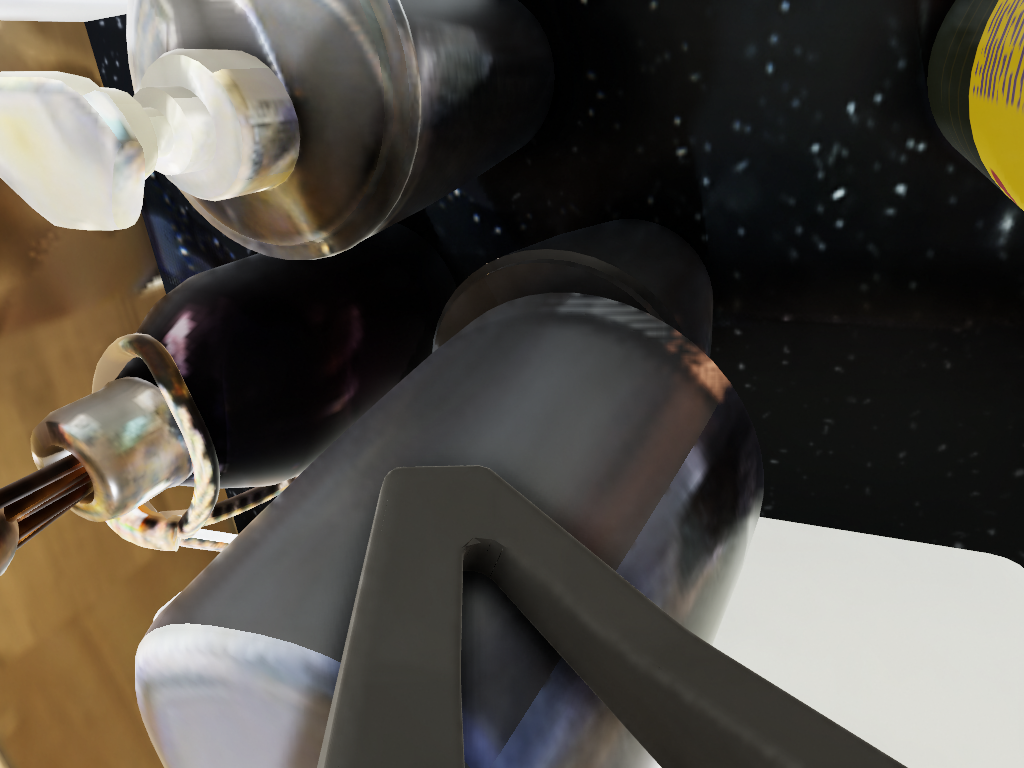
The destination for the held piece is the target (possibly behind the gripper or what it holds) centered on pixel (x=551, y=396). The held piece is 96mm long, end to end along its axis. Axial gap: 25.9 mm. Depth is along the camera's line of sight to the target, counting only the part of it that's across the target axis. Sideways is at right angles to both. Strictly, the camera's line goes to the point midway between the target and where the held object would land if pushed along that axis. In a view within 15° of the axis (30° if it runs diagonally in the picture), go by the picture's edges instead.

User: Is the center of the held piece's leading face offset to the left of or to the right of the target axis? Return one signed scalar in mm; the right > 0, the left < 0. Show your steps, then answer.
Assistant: Leading end at (578, 462), target at (551, 396)
Gap along the axis ≈ 25.9 mm
Pushed straight on, it lands at (607, 415)
Its miss has a component of 56.7 px to the right
Scale that way ≈ 3.61 px/mm
Offset = 56.7 / 3.61 = 15.7 mm
=> 15.7
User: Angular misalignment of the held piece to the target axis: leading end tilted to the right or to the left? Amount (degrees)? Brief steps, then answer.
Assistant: Leading end at (578, 462)
50 mm back along its center line: (482, 596)
If it were straight, that would be at (492, 600)
The difference has a component of 9.5 px to the left
At about 5.59 px/mm, that's 9.5 / 5.59 = 1.7 mm
Its tail end leans asin(1.7 / 50) = 2° that way, so its leading end points to the right
=> right, 2°
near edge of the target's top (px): (623, 288)
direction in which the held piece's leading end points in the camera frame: [0.43, -0.39, 0.82]
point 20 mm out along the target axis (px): (524, 428)
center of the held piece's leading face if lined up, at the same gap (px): (515, 439)
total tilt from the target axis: 2°
